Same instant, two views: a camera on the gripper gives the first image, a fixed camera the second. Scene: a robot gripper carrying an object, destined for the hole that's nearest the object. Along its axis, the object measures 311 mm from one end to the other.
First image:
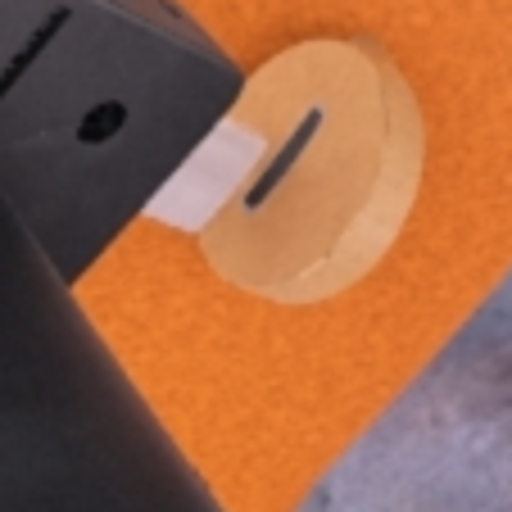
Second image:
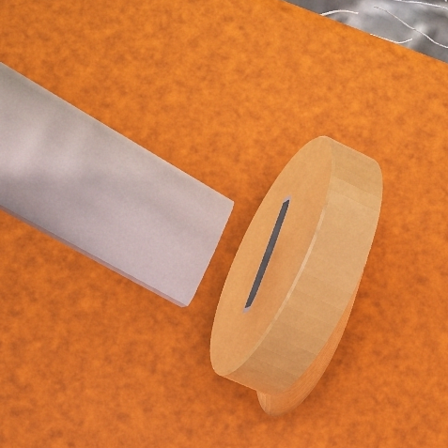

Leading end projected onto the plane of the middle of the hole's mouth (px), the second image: (267, 279)

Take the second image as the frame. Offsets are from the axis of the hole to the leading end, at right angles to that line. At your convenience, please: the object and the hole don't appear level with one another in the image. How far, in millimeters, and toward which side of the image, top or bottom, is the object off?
Toward the bottom, 6.2 mm

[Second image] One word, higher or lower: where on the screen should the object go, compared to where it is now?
higher
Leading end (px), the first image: (228, 185)
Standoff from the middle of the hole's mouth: 15.5 mm
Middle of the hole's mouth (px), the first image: (283, 160)
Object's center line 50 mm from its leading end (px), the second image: (25, 146)
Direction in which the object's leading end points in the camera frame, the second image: [0.77, 0.49, 0.41]

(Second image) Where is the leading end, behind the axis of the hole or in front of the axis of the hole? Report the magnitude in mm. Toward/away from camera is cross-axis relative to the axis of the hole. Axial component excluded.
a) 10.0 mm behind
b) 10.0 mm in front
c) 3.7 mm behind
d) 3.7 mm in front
b

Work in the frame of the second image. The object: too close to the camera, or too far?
Too close
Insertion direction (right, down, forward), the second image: [0.86, 0.41, 0.30]
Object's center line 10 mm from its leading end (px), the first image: (201, 173)
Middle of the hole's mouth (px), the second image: (268, 252)
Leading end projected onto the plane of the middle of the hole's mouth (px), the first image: (275, 206)

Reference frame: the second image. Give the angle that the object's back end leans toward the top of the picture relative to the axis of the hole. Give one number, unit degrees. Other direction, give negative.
6

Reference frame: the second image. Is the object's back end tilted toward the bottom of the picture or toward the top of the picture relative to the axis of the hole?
Up

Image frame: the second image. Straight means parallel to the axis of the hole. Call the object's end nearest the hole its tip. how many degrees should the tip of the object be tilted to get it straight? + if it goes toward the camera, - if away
+7°
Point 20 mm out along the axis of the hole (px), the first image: (223, 132)
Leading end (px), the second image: (210, 254)
